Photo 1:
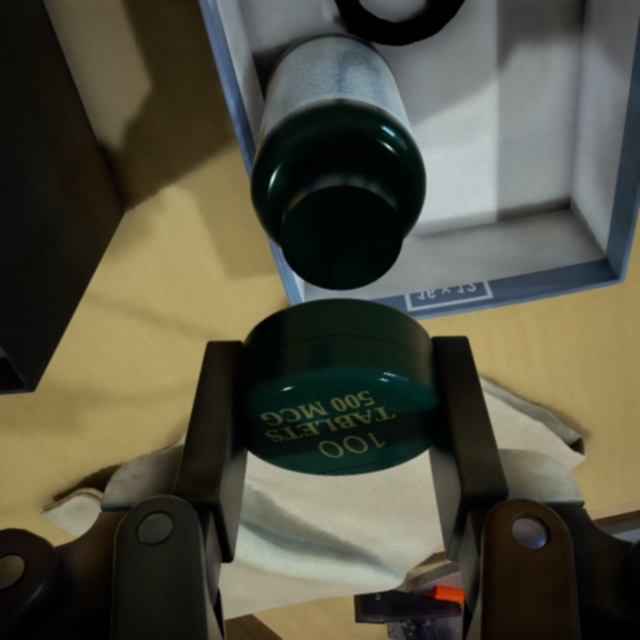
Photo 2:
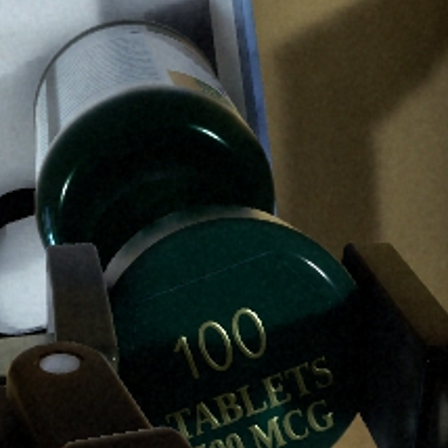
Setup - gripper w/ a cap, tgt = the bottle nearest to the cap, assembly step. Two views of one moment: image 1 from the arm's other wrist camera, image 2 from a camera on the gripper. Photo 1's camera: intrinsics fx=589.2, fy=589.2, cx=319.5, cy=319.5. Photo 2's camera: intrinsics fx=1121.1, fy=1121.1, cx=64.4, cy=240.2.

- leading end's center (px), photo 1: (336, 358)
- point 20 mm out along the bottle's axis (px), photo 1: (345, 287)

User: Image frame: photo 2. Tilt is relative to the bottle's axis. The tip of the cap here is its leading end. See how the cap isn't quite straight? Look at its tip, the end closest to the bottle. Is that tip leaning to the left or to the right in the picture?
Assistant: Left
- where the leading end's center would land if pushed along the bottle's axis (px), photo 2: (183, 236)

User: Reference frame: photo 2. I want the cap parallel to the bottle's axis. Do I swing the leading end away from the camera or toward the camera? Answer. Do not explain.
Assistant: toward

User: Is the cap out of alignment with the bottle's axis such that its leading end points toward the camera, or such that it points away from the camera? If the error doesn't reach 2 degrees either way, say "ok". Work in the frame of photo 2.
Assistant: away
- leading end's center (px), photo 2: (215, 329)
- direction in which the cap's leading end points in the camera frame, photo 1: [-0.01, -0.78, 0.62]
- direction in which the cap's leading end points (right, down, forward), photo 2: [-0.03, -0.17, 0.99]
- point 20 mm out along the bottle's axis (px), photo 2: (182, 300)
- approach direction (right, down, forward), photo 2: [-0.03, -0.37, 0.93]
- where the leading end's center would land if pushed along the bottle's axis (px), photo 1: (332, 254)
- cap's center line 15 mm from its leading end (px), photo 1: (339, 422)

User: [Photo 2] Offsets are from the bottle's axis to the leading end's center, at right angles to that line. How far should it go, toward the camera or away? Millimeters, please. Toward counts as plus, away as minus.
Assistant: -3 mm
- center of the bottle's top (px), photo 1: (341, 241)
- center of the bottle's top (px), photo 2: (169, 255)
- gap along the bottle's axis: 39 mm
